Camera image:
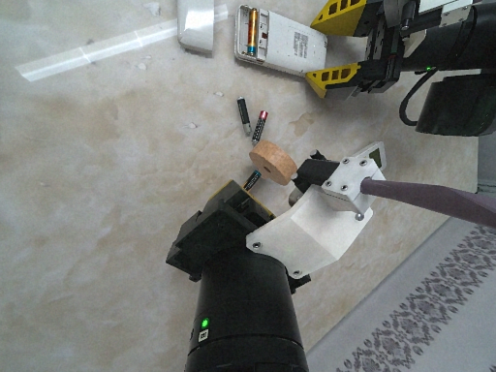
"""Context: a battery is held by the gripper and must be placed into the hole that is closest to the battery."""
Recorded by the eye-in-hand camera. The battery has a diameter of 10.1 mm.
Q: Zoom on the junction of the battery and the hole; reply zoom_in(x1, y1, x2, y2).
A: zoom_in(200, 120, 300, 220)
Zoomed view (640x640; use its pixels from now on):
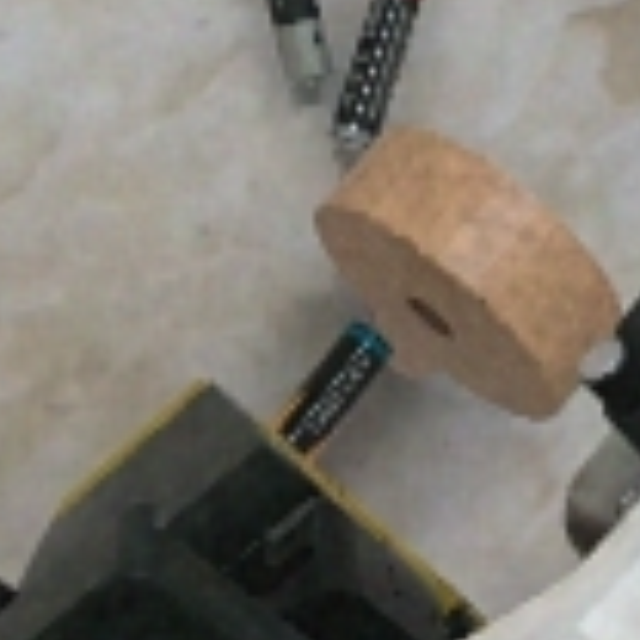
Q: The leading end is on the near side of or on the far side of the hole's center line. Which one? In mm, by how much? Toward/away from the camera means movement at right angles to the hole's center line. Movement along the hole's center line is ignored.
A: Can't tell exactly from this view: probably between 4.0 mm to the far side and 22.0 mm to the far side. A closer look or another angle would help.
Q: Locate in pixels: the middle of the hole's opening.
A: [430, 317]
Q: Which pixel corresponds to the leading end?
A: [374, 334]
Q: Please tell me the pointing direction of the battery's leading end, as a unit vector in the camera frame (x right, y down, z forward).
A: [0.61, -0.79, 0.13]
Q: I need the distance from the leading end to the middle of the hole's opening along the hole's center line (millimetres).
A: 7.1 mm
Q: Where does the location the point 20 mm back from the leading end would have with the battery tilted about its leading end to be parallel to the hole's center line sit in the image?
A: [303, 416]
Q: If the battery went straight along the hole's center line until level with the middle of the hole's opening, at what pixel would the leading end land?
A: [399, 305]
